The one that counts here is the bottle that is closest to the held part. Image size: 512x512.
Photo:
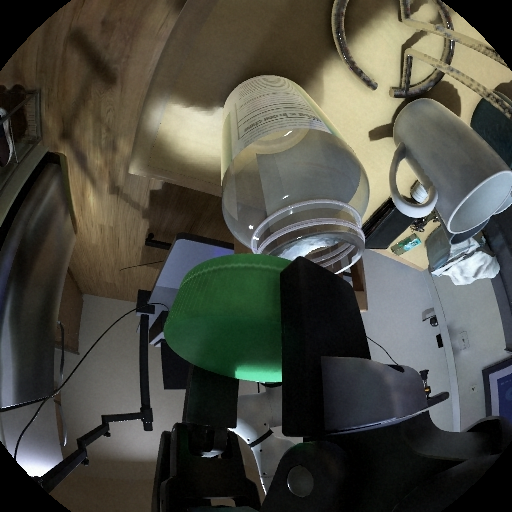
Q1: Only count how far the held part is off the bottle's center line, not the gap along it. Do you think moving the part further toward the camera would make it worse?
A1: Yes
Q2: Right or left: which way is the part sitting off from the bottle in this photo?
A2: left
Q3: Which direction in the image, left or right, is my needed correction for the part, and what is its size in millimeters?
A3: Right, 26 mm
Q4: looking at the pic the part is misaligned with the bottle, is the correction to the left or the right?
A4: to the right
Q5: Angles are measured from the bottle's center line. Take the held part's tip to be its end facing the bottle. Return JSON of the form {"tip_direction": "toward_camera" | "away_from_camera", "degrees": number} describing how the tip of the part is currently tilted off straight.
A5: {"tip_direction": "away_from_camera", "degrees": 20}
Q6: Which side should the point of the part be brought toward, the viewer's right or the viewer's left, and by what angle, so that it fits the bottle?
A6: The viewer's left, 8°
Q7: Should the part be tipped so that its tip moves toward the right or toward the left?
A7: Its tip should move toward the left.
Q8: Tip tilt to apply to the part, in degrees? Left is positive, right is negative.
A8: +8°
